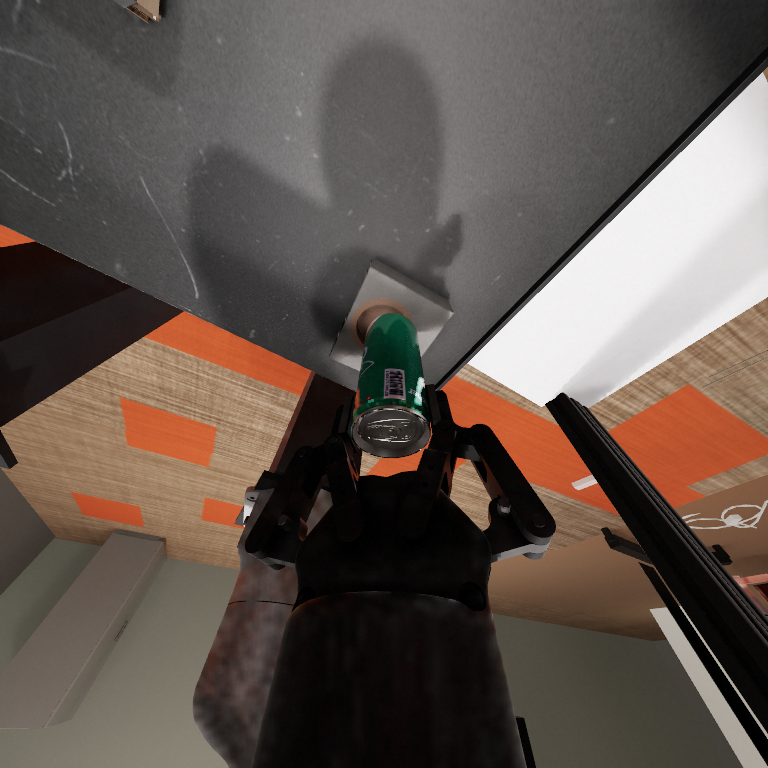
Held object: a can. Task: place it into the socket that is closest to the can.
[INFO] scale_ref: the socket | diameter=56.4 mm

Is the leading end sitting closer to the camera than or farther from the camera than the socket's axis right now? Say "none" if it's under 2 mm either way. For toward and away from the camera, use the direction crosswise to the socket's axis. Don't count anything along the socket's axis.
Closer
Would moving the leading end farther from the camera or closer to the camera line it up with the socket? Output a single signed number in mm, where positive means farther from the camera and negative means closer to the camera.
4
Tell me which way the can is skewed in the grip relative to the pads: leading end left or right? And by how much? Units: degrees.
0°
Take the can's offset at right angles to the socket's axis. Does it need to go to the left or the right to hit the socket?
left
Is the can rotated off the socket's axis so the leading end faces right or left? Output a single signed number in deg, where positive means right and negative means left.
0
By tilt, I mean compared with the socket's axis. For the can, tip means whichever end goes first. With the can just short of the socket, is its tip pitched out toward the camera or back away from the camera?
Out toward the camera
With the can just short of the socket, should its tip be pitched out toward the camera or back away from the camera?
Back away from the camera
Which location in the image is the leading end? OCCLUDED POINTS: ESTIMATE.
(391, 333)
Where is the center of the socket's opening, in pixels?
(381, 329)
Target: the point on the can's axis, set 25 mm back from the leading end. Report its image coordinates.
(391, 346)
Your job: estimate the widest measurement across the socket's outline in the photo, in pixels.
51
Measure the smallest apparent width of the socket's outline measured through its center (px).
47
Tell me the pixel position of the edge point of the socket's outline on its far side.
(381, 351)
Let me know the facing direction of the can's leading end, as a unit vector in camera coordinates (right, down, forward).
[0.03, -0.65, 0.76]
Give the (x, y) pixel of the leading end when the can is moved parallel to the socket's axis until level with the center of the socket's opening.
(391, 327)
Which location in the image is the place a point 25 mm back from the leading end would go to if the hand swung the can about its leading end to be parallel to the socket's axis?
(391, 345)
